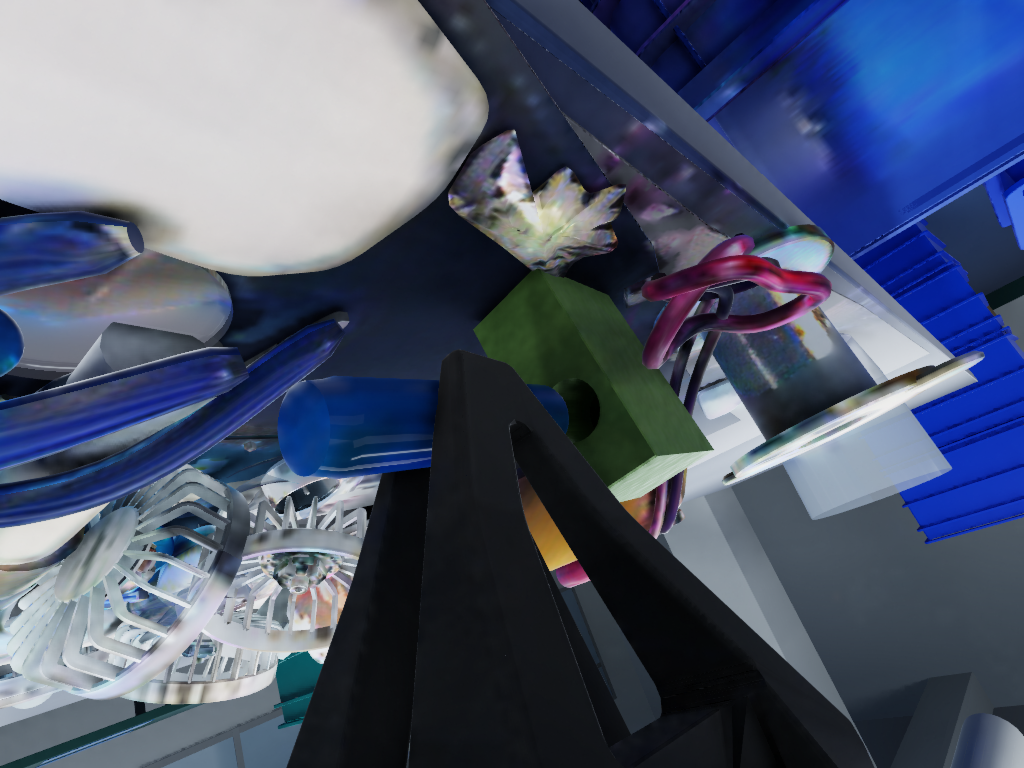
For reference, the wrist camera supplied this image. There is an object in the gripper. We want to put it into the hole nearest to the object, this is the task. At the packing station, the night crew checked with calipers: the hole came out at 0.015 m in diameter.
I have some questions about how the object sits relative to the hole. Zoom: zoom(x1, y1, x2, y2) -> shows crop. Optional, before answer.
zoom(360, 300, 670, 610)
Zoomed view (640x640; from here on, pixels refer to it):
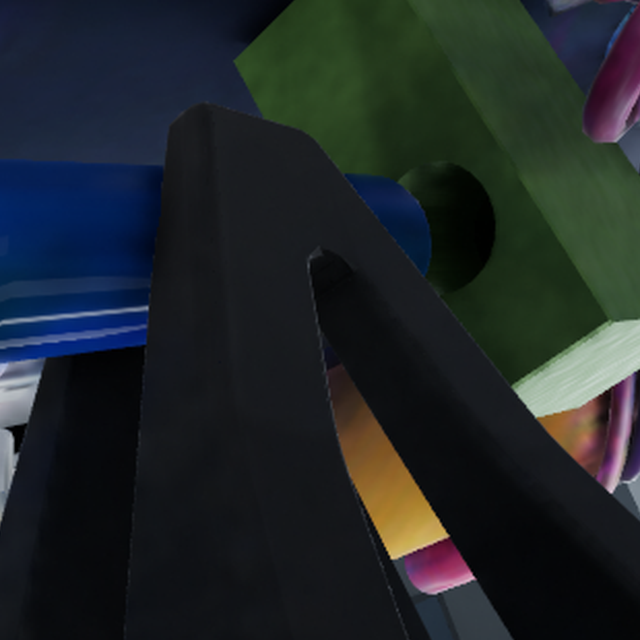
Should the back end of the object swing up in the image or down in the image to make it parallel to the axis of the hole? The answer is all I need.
up
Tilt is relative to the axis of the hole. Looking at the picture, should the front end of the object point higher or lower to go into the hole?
lower
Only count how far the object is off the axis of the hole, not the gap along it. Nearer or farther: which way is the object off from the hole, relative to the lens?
Nearer
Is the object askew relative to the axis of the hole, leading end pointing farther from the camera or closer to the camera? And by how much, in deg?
1° closer
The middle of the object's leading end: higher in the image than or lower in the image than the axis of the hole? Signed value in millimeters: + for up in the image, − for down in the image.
-2.0
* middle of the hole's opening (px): [436, 227]
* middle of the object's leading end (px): [380, 243]
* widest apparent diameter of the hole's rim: 132 px
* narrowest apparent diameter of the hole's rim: 113 px
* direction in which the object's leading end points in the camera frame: [0.62, 0.02, 0.79]
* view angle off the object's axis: 35°
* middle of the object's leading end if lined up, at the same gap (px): [373, 224]
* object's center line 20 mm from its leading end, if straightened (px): [255, 240]
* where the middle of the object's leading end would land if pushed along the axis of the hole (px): [442, 245]
